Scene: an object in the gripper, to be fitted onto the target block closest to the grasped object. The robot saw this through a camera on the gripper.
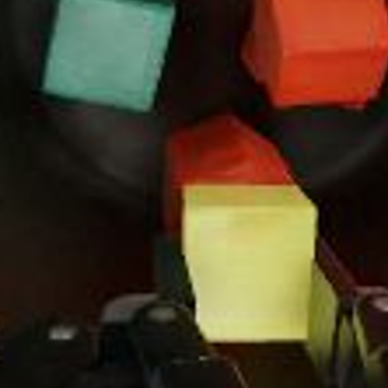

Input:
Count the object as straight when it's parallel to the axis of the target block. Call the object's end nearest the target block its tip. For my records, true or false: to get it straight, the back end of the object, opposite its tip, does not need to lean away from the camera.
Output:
False
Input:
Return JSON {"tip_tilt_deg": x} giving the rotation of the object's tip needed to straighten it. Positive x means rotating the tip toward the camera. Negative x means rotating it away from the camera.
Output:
{"tip_tilt_deg": 16}
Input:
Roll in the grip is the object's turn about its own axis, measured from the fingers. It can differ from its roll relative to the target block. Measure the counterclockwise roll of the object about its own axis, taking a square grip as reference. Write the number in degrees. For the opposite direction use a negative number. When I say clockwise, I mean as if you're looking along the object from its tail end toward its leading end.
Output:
1
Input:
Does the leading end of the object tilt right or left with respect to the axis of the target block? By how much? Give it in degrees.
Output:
0°
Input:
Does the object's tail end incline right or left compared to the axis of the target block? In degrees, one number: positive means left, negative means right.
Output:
0
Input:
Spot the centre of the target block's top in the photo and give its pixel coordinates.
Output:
[236, 227]
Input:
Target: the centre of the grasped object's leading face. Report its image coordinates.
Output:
[239, 243]
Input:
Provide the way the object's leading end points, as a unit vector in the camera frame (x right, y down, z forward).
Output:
[0.06, -0.29, 0.96]
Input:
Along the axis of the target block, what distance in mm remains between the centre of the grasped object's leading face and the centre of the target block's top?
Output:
13.1 mm
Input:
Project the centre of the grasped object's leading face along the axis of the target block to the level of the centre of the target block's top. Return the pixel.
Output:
[232, 220]
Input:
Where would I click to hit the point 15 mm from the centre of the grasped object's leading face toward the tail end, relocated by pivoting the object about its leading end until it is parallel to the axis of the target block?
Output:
[248, 274]
